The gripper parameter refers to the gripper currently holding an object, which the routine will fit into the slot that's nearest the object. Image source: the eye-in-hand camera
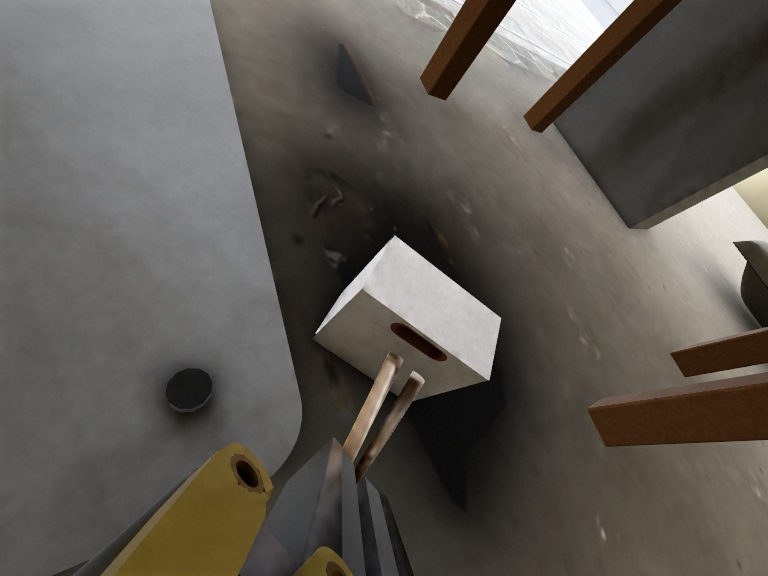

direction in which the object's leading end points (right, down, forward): [0.48, -0.65, 0.59]
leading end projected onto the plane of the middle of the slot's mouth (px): (416, 343)
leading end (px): (407, 364)

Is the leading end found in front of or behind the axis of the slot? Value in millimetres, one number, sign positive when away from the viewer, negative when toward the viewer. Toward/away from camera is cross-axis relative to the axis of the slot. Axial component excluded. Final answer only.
+1.9

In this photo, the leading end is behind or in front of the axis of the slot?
behind
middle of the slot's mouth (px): (418, 342)
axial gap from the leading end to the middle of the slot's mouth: 12.3 mm
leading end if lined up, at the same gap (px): (410, 363)
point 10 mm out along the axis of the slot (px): (412, 359)
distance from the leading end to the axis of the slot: 2.1 mm
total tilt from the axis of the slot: 6.6°
